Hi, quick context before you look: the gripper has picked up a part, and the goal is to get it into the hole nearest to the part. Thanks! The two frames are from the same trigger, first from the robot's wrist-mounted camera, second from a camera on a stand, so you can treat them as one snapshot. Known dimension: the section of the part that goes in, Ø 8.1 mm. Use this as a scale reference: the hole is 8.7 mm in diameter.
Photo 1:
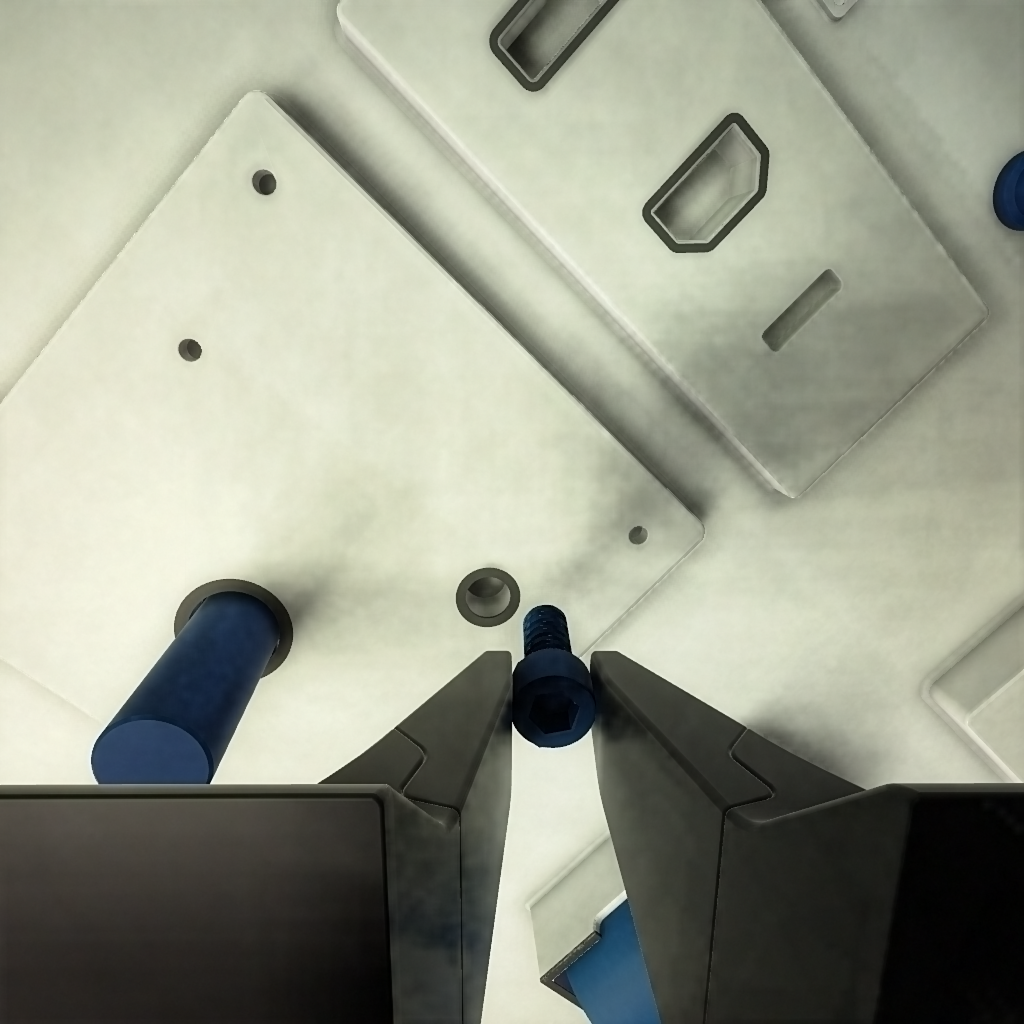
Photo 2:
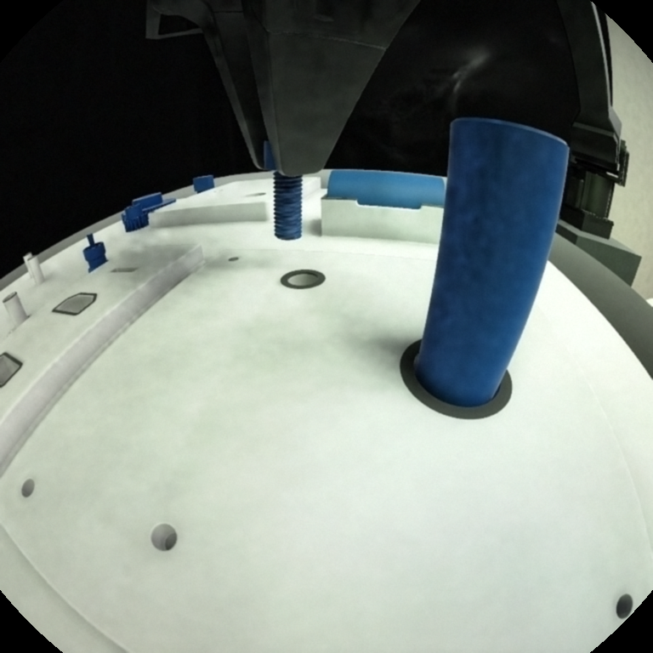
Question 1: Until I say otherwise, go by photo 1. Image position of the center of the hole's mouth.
(488, 597)
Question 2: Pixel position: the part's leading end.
(544, 623)
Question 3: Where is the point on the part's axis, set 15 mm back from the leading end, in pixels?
(549, 665)
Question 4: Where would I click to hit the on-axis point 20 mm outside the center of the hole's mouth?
(495, 646)
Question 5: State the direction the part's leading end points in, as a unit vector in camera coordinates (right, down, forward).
[0.00, -0.31, 0.95]
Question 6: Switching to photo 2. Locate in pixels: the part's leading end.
(288, 235)
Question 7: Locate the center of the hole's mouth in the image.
(302, 278)
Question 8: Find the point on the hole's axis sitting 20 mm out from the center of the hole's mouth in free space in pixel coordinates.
(299, 208)
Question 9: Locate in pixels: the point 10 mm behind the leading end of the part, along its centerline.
(287, 203)
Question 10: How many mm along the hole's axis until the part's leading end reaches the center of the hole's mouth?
10.2 mm
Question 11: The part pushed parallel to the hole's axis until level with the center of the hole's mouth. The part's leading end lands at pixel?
(290, 266)
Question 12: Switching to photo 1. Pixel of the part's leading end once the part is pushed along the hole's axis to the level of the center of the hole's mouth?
(537, 600)
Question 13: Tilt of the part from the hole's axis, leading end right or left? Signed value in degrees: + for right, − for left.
+6
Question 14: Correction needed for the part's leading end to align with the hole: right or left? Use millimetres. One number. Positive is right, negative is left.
-9.4
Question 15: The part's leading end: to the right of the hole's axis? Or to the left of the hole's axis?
right
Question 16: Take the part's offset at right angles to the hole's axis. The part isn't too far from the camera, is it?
Yes, it is.
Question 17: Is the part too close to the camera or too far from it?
Too far
